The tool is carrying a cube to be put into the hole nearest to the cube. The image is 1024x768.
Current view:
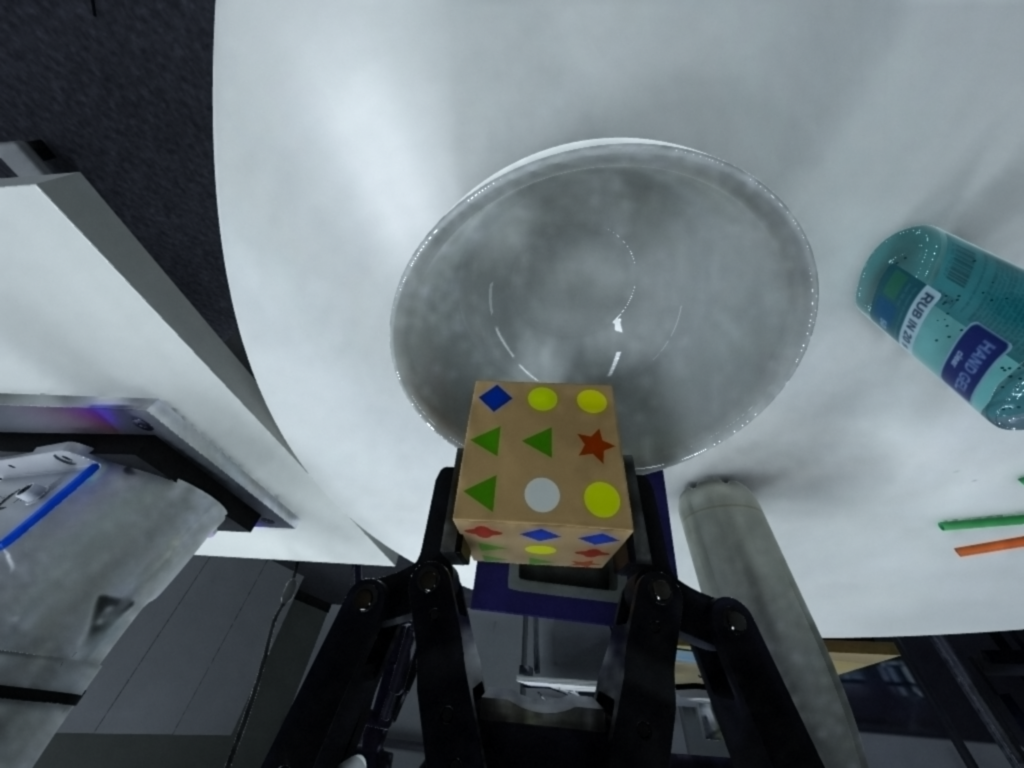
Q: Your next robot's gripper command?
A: Swing the cube's tail end 7.3° right and 7.3° down in the image, pivoting on its leading end. Twist it 2.6° clockwise, as seen from its tail end. Shift the cube 28 mm right and 3 mm down in the image. Then slide it straight in.

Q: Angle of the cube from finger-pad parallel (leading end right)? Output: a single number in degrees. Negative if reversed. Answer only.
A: 0.9
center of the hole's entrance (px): (569, 530)
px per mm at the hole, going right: 1.6
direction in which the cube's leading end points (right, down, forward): [0.04, 0.63, 0.77]
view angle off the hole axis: 16.1°
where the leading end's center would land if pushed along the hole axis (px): (523, 524)
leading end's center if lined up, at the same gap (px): (598, 509)
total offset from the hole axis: 28 mm
